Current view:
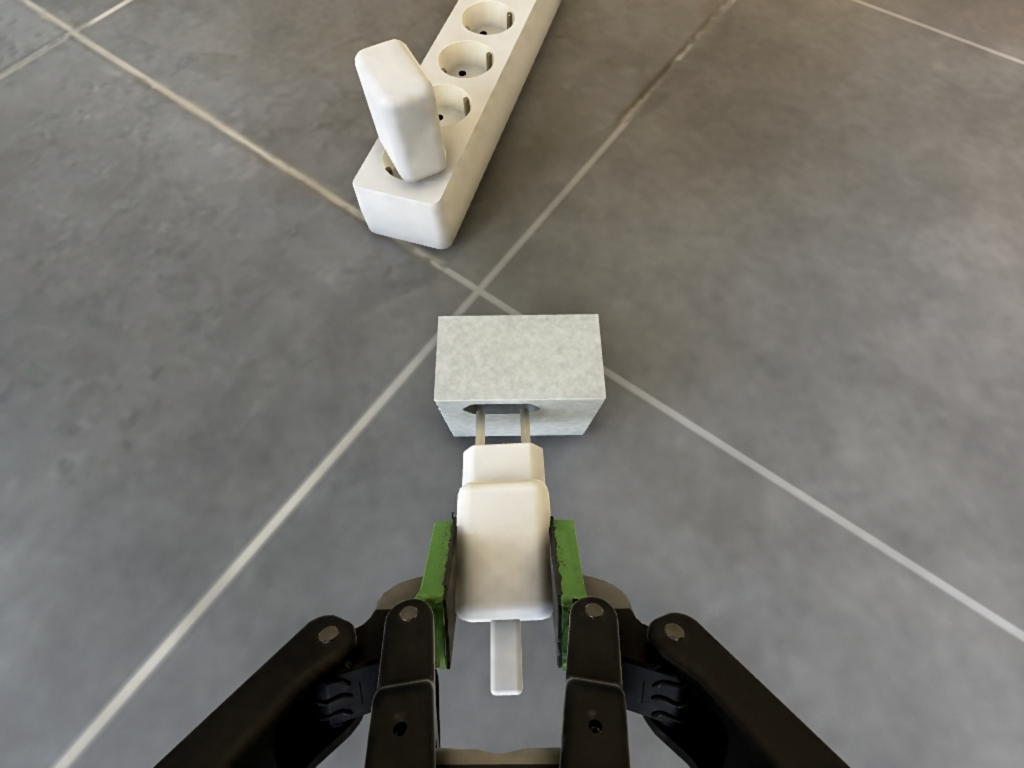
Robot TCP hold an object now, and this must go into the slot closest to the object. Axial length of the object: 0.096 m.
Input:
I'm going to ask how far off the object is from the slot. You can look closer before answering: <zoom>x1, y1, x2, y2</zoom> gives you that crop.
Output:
<zoom>200, 310, 650, 760</zoom>
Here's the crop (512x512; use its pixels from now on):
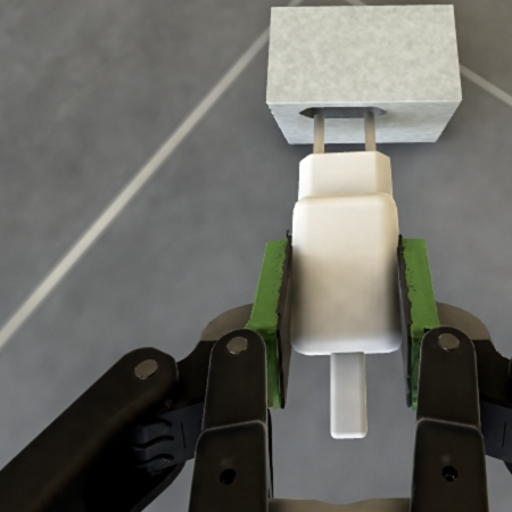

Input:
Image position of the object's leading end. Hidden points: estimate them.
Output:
(344, 115)

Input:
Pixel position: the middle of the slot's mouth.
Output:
(342, 112)

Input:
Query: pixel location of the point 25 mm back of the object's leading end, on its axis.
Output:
(345, 180)

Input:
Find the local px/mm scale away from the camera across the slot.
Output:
0.8

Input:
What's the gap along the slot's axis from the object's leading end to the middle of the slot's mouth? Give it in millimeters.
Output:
0.9 mm

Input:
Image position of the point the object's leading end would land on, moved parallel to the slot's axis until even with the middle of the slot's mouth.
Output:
(344, 112)

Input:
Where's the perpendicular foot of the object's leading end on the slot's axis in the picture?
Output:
(343, 115)

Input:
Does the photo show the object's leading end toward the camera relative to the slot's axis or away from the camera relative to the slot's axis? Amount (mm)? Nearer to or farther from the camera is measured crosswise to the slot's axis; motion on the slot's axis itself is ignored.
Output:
0.2 mm away

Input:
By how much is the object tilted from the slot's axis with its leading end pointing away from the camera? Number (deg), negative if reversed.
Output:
12

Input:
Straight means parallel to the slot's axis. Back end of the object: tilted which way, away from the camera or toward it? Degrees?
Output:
Toward the camera, 12°

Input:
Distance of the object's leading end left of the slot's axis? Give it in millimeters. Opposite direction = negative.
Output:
-0.4

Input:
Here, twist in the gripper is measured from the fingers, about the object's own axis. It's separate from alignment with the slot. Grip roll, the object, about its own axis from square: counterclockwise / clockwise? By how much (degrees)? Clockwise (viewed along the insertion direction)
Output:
3° counterclockwise

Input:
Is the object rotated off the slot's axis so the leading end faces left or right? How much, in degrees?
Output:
1° left

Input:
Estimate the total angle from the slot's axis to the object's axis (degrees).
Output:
12
